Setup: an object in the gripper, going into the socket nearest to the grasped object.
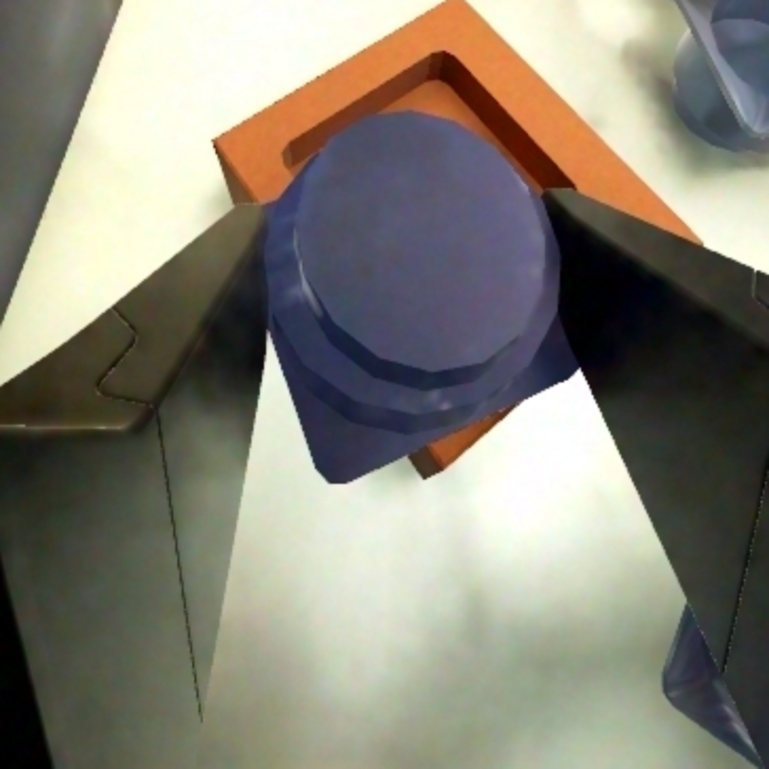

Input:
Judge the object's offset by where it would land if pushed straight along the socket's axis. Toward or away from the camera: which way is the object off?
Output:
Toward the camera
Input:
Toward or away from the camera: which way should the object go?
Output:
Away from the camera
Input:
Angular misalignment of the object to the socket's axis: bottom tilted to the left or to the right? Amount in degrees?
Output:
0°
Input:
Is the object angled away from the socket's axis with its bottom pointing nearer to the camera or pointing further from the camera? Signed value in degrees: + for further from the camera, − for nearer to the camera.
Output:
-1
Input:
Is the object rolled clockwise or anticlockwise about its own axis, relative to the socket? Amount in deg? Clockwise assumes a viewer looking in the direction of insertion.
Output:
clockwise, 14°
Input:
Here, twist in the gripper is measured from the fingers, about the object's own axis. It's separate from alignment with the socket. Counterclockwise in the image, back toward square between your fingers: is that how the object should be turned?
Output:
No
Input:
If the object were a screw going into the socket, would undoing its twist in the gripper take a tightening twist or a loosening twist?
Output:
It would take a tightening twist of 19 degrees.
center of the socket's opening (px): (429, 174)
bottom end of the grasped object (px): (402, 292)
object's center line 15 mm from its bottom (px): (410, 263)
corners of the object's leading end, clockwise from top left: (231, 221), (463, 136), (588, 370), (324, 494)
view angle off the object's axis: 16°
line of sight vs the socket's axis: 25°
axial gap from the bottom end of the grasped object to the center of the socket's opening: 14.9 mm
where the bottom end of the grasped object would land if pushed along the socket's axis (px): (396, 315)
